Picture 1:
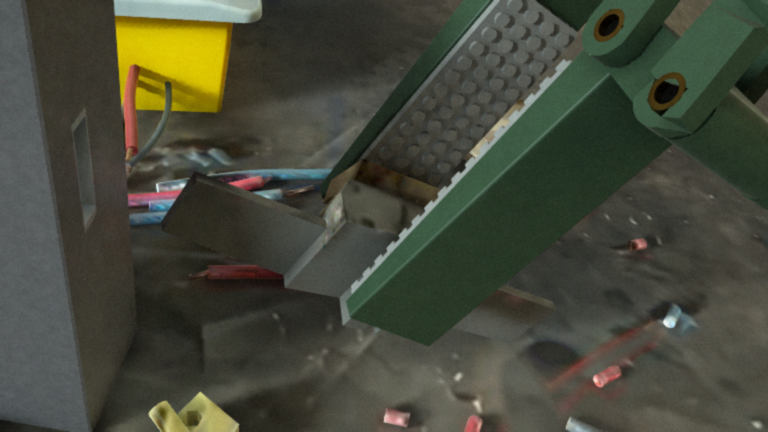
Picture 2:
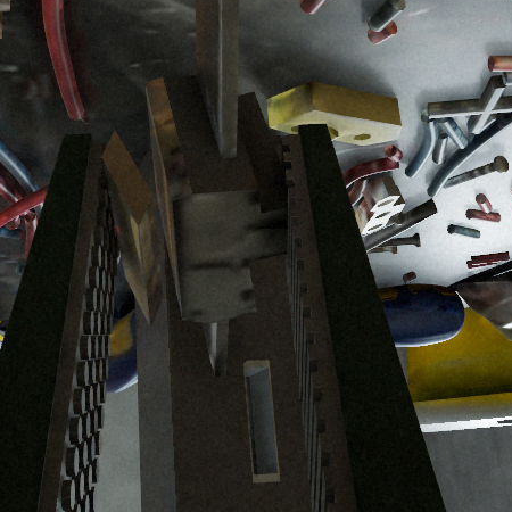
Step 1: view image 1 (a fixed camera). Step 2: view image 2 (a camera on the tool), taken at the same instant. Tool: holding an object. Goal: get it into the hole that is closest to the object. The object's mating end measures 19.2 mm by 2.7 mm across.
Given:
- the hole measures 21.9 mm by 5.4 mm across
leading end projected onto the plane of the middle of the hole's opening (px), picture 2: (196, 347)
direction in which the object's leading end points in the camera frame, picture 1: [-0.83, -0.31, -0.46]
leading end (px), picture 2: (210, 337)
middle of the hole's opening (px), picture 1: (85, 172)
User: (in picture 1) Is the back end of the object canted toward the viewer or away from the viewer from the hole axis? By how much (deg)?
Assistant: 25.8° away
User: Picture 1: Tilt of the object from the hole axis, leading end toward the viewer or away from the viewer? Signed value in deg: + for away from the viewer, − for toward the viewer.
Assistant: -25.8
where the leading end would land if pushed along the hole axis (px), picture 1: (116, 190)
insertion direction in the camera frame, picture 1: [-0.98, -0.18, -0.04]
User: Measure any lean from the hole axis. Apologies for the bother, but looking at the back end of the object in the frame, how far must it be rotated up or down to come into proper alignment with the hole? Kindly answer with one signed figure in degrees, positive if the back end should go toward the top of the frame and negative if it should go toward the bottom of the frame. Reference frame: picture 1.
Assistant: +8.1°
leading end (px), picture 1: (176, 201)
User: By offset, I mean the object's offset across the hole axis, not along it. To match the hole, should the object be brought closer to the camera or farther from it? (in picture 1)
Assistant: Closer
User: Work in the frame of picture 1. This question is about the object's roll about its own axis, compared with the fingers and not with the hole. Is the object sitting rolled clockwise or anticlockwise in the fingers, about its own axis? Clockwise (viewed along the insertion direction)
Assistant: anticlockwise
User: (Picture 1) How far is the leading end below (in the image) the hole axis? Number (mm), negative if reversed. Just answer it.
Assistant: +2
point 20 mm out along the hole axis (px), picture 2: (291, 409)
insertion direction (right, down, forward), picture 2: [-0.27, 0.43, 0.86]
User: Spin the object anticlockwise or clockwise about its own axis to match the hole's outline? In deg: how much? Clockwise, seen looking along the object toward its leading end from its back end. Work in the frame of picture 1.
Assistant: 5.5° clockwise
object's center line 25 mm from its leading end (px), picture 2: (209, 264)
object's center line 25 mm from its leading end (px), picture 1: (283, 237)
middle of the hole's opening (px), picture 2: (261, 419)
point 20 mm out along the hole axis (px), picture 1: (194, 193)
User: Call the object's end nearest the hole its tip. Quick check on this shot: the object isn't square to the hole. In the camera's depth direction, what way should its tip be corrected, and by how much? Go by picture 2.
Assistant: Toward the camera, 3.6°
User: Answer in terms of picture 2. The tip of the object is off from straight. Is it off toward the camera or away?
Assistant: away
